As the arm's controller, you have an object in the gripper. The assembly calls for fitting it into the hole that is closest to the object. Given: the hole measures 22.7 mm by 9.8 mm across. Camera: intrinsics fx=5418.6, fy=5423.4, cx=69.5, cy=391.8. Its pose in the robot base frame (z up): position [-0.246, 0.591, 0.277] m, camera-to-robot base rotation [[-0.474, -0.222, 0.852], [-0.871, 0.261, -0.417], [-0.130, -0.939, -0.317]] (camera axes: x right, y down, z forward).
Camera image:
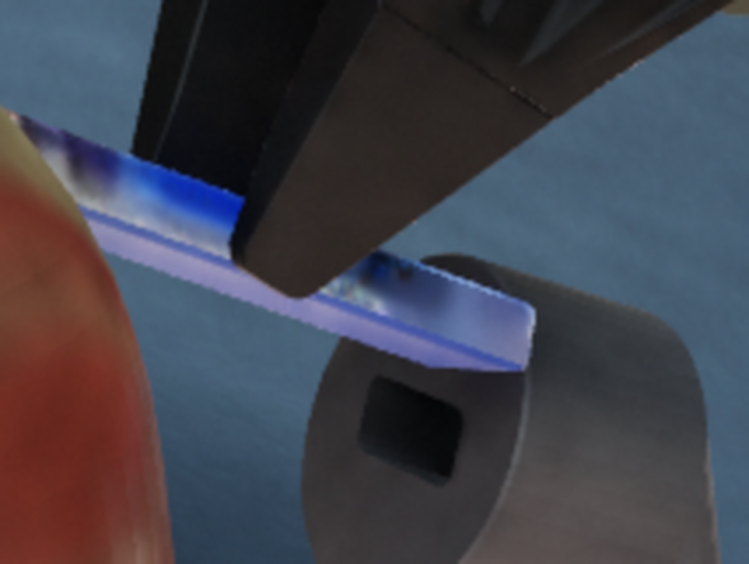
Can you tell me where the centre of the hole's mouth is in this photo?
[409, 430]

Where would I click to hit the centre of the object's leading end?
[488, 338]

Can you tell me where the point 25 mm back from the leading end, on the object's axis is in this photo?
[324, 278]

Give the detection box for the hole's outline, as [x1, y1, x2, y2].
[358, 375, 462, 485]

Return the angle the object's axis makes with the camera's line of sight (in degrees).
55

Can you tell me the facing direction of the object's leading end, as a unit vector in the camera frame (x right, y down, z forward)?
[0.81, 0.28, 0.52]

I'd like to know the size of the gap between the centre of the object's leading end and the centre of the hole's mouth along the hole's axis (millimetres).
2.1

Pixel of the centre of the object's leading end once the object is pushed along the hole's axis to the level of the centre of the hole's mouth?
[501, 342]

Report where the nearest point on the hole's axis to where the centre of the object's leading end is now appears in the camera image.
[396, 426]

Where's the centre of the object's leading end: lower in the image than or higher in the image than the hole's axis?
higher

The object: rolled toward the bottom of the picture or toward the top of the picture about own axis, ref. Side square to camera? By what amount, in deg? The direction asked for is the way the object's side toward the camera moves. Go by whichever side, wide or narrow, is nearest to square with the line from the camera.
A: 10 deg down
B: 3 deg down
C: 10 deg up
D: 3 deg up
C

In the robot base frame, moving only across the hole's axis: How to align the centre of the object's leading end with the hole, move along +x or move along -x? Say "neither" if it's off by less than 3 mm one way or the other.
+x

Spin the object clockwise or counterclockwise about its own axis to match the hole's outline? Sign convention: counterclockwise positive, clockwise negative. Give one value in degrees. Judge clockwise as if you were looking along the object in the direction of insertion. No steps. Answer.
-11

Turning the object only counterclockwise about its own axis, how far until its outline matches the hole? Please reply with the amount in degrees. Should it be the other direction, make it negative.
-11

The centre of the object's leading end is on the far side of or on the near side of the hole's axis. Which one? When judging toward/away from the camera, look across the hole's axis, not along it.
near side

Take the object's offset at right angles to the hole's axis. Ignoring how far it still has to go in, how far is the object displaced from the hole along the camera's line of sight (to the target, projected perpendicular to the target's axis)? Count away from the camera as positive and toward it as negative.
-13.2 mm

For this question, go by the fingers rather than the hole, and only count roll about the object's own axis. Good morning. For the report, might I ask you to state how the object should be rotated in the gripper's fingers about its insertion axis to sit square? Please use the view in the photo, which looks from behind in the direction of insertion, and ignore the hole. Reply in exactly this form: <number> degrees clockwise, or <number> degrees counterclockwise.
11 degrees clockwise

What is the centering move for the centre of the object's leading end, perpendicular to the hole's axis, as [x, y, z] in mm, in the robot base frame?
[12.4, 6.9, -12.3]

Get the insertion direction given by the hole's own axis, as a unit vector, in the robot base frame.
[0.00, -0.87, -0.49]
